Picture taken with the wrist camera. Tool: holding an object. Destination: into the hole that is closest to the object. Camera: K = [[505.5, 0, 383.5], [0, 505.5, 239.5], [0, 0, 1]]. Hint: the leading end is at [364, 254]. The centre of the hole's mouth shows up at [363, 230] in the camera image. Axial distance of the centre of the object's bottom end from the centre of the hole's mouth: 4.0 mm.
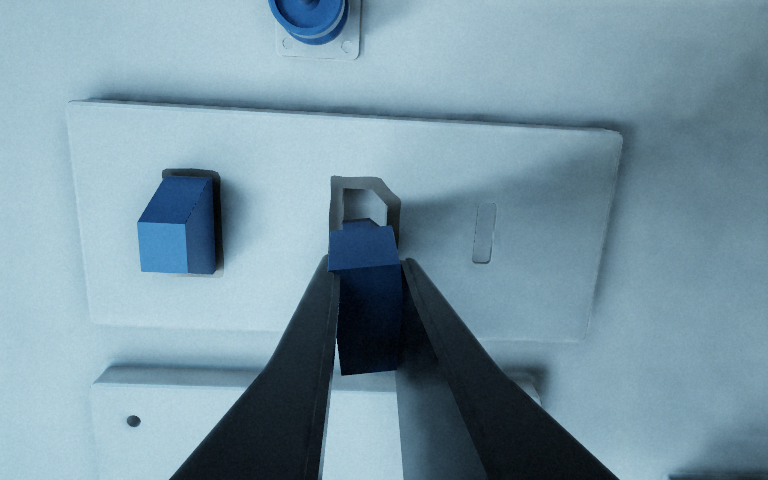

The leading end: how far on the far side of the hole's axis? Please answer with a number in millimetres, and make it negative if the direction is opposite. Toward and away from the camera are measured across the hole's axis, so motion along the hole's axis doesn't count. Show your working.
Leading end at [364, 254], hole at [363, 230]
Gap along the axis ≈ 4.0 mm
Pushed straight in, it lands at [364, 248]
Its miss has a component of 18.0 px to the far side
Scale that way ≈ 4.3 px/mm
Offset = 18.0 / 4.3 = 4.2 mm
Answer: 4.2
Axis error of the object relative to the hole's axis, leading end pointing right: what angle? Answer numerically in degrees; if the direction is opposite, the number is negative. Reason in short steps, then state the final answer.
Leading end at [364, 254]
20 mm back along its center line: [367, 301]
If it were straight, that would be at [363, 289]
The difference has a component of 4.6 px right
At about 5.58 px/mm, that's 4.6 / 5.58 = 0.8 mm
Its rear end leans asin(0.8 / 20) = 2° that way, so its leading end points left
Answer: -2
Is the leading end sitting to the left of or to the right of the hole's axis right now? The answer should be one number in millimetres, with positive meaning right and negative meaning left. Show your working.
Leading end at [364, 254], hole at [363, 230]
Gap along the axis ≈ 4.0 mm
Pushed straight in, it lands at [364, 248]
Its miss has a component of 0.8 px right
Scale that way ≈ 4.5 px/mm
Offset = 0.8 / 4.5 = 0.2 mm
Answer: 0.2
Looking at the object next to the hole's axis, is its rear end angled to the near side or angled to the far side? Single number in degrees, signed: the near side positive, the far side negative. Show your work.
If it were straight, the object would be seen about 18° from end-on
It's seen about 26° from end-on
Its rear end leans 26 - 18 = 8° to the far side, so its leading end points to the near side
Answer: -8
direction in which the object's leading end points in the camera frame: [-0.07, -0.41, 0.91]
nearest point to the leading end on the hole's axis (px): [363, 235]
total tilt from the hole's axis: 8°
